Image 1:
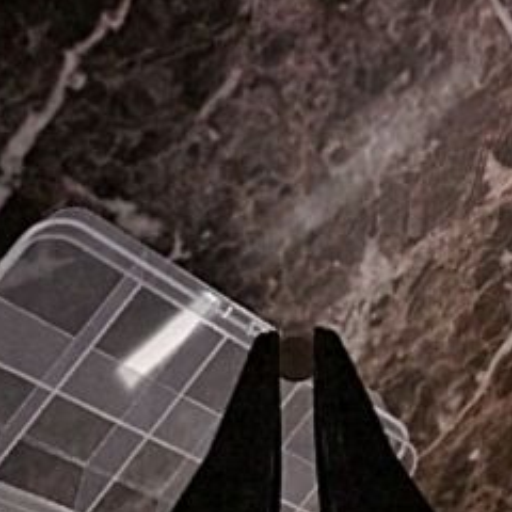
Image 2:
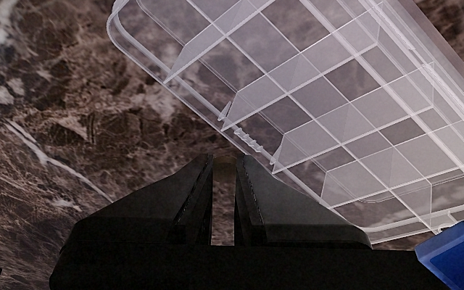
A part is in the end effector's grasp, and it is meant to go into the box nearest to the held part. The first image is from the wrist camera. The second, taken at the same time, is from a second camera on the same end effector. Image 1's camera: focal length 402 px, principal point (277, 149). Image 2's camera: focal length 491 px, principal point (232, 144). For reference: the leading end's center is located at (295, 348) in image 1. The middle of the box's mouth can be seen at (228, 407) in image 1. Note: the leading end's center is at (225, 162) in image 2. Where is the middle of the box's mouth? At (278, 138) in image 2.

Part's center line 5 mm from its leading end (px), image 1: (295, 361)
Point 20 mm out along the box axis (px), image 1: (240, 482)
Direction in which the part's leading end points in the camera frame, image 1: [0.03, -0.14, 0.99]
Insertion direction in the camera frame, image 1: [-0.24, -0.16, 0.96]
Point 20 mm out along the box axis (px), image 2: (264, 186)
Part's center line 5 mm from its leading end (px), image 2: (225, 174)
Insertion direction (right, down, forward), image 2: [0.28, -0.73, 0.62]
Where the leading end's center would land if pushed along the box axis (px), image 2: (228, 155)
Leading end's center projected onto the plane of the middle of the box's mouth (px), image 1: (291, 340)
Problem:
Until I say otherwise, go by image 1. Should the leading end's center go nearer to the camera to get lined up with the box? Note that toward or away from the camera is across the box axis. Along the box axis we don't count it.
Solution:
No
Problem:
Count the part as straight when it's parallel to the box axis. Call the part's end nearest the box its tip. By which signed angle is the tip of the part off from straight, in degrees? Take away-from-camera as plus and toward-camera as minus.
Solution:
+5°
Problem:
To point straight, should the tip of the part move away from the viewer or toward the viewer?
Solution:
toward
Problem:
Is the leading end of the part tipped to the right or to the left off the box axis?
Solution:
Right
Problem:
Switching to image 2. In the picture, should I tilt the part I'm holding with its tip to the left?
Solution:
No
